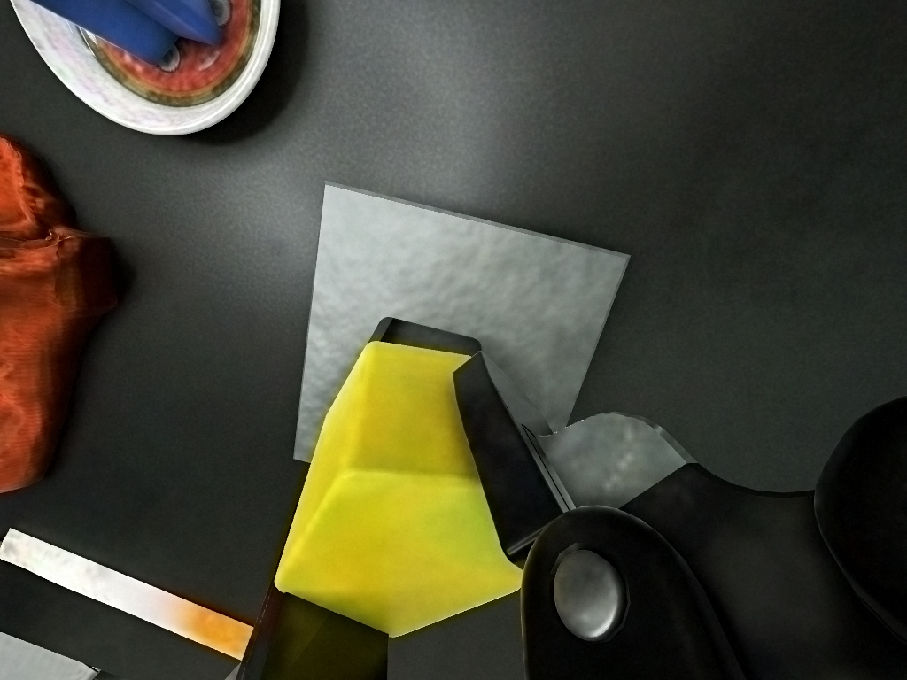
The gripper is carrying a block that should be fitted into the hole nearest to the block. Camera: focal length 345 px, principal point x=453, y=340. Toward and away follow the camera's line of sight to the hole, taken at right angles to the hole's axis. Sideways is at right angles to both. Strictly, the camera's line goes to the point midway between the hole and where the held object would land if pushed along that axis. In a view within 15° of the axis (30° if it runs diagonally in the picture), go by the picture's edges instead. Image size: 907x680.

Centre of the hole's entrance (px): x=418, y=389
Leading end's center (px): x=410, y=407
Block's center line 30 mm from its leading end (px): x=413, y=509
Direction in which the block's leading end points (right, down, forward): [-0.13, -0.43, 0.89]
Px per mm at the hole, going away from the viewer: 3.1
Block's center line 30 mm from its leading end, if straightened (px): x=373, y=489
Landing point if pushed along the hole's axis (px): x=418, y=388

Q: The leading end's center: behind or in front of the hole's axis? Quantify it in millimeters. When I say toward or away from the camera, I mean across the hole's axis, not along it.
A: In front, 0.4 mm

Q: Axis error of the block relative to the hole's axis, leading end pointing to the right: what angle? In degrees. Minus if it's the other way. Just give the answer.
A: -15

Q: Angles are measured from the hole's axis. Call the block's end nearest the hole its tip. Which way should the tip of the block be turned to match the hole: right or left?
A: Right

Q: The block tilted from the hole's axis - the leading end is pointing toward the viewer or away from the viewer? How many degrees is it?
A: Toward, 3°

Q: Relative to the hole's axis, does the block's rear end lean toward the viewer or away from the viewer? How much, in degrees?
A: Away, 3°
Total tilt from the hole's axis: 16°
